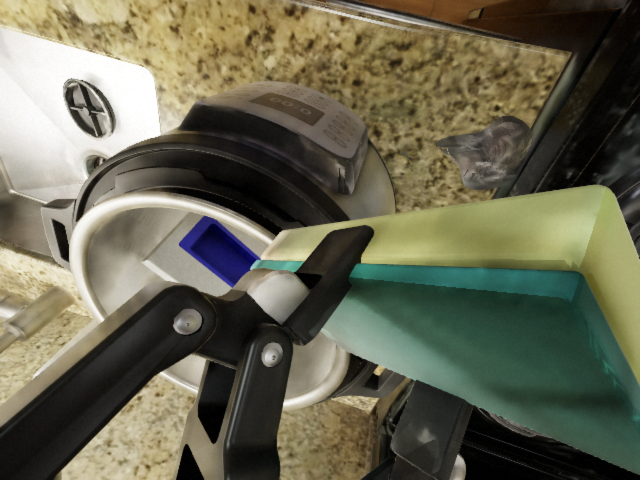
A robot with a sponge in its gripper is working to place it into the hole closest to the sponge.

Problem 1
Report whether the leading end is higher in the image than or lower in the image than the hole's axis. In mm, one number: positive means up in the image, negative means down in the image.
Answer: -18.7

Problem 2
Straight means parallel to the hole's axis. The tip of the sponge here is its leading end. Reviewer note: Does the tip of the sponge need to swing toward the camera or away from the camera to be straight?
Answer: The tip needs to swing 2° toward the camera.

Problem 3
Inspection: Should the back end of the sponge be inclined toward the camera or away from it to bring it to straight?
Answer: The back end should be inclined 2° away from the camera.

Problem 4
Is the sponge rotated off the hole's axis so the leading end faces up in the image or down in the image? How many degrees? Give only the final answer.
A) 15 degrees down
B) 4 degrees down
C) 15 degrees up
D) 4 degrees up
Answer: D

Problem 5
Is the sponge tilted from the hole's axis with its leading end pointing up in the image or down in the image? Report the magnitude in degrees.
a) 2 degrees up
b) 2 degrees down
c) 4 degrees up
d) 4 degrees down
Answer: c

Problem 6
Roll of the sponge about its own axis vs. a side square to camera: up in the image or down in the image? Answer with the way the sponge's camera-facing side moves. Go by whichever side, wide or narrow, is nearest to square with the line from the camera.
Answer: up
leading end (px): [313, 292]
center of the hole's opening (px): [236, 264]
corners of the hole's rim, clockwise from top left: [212, 221], [277, 277], [258, 304], [189, 248]
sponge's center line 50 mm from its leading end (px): [378, 307]
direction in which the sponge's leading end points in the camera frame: [-0.54, 0.02, 0.84]
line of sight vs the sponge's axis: 32 degrees
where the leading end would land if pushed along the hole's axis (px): [236, 287]
